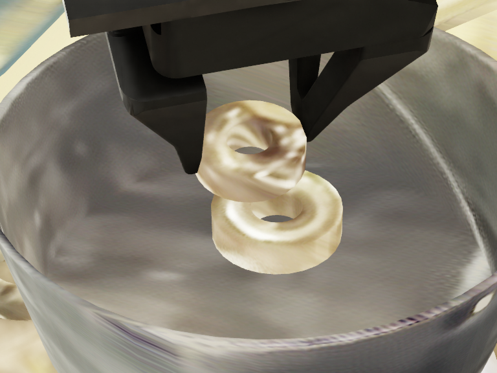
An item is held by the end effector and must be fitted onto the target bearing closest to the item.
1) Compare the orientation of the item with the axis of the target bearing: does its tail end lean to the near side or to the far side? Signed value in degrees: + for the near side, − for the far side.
7
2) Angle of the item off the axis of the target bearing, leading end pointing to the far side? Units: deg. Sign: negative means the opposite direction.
7
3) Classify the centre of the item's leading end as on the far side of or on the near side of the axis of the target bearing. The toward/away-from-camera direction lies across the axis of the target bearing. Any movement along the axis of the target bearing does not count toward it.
far side
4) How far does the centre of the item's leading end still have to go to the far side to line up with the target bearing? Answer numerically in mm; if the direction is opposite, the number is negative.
-6.1
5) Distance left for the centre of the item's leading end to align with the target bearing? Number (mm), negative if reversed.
-8.1
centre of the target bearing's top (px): (276, 205)
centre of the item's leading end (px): (249, 162)
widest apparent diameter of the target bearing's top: 131 px
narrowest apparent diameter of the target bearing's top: 82 px
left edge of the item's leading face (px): (193, 162)
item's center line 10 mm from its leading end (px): (249, 138)
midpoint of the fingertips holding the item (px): (245, 141)
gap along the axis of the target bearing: 12.0 mm
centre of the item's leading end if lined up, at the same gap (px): (276, 174)
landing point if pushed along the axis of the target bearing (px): (250, 193)
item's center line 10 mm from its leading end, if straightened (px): (249, 135)
